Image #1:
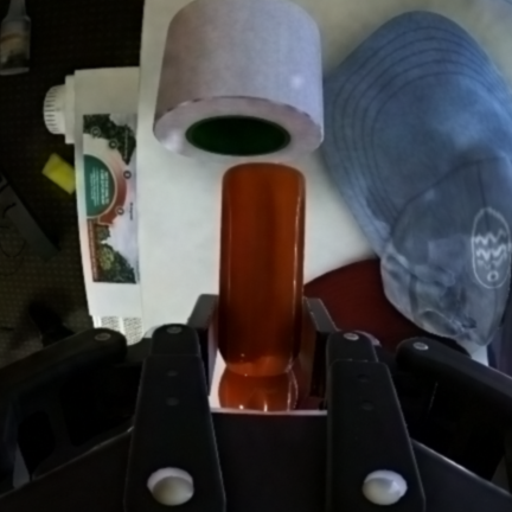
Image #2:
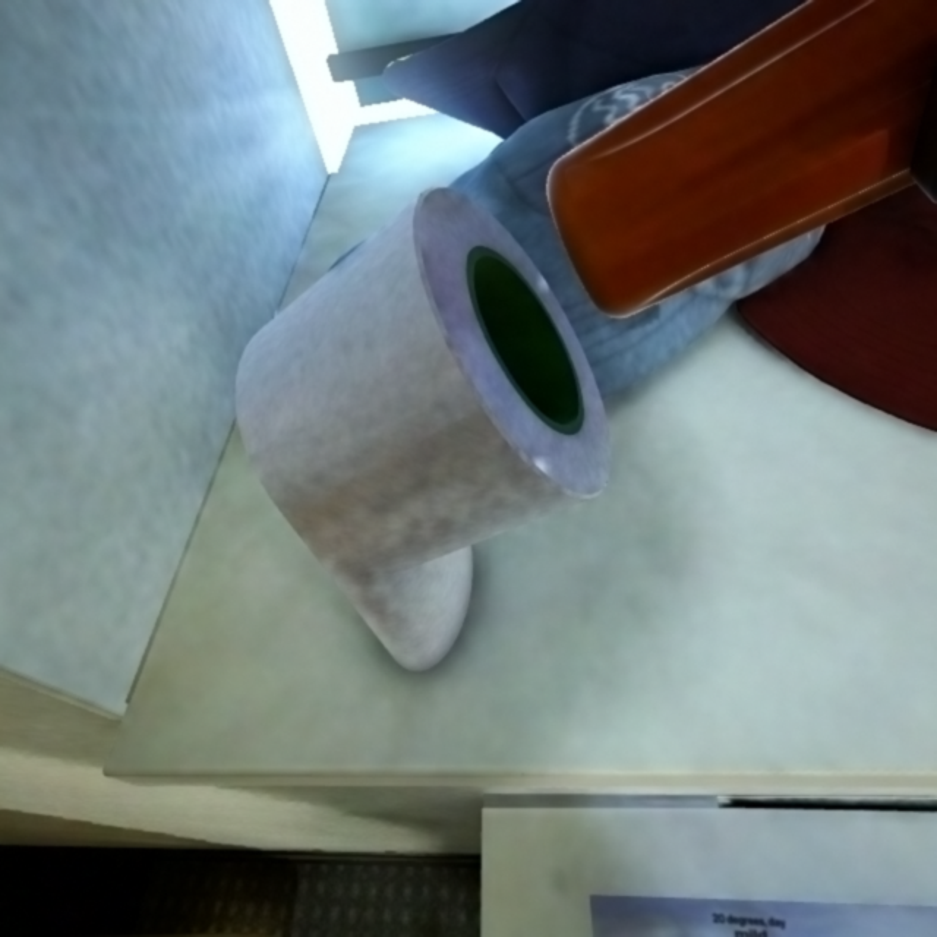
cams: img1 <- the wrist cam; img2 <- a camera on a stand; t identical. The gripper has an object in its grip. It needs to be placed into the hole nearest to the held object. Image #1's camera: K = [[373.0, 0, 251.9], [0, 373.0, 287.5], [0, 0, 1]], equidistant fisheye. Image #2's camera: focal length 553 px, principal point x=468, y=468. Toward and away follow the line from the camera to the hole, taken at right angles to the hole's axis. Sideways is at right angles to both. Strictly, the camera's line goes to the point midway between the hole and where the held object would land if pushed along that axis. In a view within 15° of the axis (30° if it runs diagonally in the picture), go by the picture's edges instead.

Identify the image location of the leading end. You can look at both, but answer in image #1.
x=264, y=169
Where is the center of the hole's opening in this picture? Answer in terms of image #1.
x=237, y=138
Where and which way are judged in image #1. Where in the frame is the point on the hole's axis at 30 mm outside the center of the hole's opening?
x=234, y=215
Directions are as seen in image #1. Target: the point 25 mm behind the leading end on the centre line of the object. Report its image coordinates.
x=262, y=239
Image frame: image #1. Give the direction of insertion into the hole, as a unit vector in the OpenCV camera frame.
[0.04, -1.00, 0.01]
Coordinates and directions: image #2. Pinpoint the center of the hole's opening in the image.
x=531, y=340
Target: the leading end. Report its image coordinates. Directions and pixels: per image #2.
x=574, y=251
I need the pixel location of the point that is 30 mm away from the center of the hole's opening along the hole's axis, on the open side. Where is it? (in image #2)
x=686, y=249
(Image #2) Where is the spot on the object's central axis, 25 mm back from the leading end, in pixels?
x=717, y=174
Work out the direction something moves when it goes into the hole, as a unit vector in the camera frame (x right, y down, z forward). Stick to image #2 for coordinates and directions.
[-0.78, 0.37, 0.50]
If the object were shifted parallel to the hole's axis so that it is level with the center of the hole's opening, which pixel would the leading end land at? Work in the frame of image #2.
x=513, y=291
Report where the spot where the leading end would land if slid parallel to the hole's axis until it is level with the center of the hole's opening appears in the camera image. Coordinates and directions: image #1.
x=265, y=134
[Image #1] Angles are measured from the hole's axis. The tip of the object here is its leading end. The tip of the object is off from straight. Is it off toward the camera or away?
toward
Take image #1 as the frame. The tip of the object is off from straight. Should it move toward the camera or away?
away
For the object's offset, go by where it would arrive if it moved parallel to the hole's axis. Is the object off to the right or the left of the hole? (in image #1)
It's off to the right.
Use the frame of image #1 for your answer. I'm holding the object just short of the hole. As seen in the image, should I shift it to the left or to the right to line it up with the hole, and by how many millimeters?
To the left, 10.0 mm
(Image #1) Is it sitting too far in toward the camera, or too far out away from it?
Too far in toward the camera
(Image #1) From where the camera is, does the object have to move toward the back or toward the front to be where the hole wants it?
back
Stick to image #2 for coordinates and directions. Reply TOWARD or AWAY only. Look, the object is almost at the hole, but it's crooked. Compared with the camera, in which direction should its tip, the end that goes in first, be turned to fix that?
AWAY
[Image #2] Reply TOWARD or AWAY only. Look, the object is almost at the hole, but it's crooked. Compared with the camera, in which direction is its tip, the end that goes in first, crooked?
TOWARD
